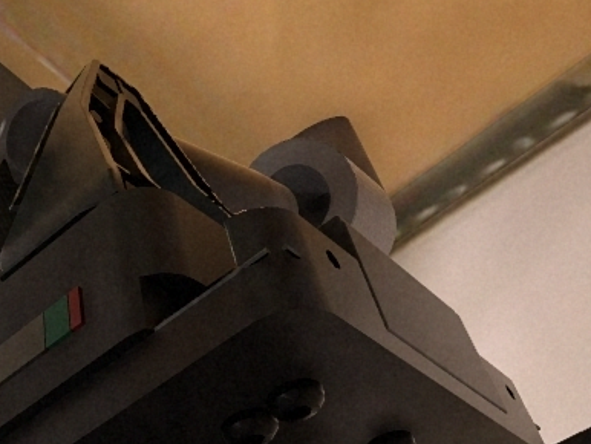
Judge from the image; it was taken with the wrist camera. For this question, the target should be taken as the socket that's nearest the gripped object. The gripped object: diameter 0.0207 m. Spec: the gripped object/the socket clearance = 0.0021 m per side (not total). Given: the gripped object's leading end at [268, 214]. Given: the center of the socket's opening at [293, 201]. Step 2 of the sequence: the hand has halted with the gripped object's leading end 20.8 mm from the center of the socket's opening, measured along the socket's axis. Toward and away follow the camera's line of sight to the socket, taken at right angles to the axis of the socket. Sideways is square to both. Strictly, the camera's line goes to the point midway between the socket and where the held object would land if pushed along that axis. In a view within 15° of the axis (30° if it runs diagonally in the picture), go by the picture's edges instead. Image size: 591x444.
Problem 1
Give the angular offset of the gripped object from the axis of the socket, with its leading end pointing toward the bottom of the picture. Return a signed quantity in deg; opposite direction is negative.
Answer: -5
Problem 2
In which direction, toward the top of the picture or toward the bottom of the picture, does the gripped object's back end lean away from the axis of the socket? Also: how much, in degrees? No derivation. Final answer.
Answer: down, 5°
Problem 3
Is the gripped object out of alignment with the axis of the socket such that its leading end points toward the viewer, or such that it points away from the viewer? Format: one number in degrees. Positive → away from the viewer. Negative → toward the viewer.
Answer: -1
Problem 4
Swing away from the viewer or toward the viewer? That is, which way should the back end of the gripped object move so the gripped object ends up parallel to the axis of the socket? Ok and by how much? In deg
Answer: toward, 1°
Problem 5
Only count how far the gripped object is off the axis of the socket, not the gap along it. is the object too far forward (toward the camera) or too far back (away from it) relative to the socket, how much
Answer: too far forward, 5.3 mm
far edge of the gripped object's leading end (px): [244, 200]
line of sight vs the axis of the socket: 27°
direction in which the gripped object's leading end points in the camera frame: [0.48, 0.15, 0.86]
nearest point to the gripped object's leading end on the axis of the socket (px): [266, 185]
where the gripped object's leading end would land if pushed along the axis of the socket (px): [295, 228]
